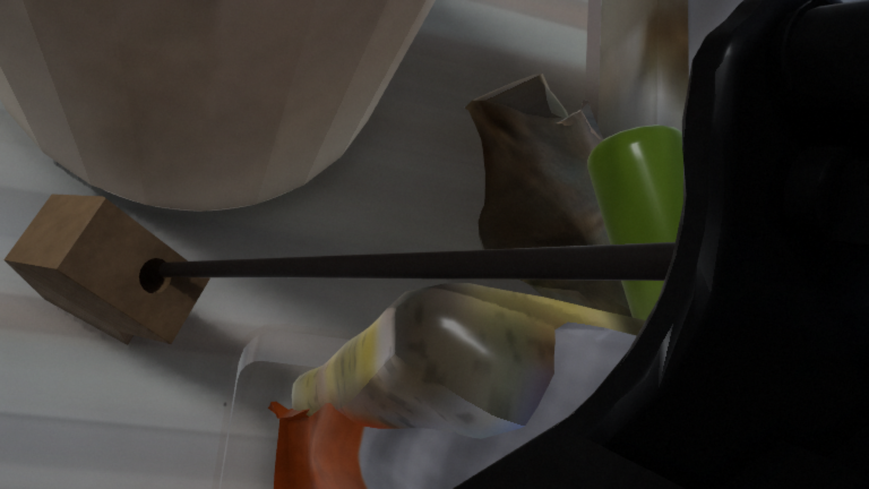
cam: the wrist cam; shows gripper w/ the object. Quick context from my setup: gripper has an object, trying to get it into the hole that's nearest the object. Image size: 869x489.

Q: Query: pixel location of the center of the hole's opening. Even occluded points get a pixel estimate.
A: (155, 275)
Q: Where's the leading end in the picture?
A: (164, 269)
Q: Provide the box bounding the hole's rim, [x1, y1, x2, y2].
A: [138, 257, 171, 293]
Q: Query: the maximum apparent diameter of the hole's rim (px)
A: 36
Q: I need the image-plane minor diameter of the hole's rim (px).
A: 31
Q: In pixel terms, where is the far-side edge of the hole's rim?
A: (171, 278)
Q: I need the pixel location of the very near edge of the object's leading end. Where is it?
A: (158, 268)
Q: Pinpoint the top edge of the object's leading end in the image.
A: (165, 262)
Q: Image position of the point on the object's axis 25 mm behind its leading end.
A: (219, 268)
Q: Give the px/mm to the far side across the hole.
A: 3.1
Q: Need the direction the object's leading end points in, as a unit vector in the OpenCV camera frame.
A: [-0.80, 0.03, 0.60]
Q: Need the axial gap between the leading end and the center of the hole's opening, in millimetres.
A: 1
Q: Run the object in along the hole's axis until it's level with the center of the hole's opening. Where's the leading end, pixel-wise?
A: (163, 269)
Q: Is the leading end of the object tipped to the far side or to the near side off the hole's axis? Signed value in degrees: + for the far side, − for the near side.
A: 0
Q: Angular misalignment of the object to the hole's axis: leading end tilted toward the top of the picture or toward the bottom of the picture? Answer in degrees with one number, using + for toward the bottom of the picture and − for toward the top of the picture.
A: 5
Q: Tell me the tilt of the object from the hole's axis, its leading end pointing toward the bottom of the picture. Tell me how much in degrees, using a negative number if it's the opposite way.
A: 5
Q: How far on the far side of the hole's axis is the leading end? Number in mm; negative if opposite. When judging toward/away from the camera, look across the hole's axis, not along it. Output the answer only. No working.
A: 2
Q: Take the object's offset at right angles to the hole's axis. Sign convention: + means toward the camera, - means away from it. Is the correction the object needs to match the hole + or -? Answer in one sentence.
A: The correction is +.
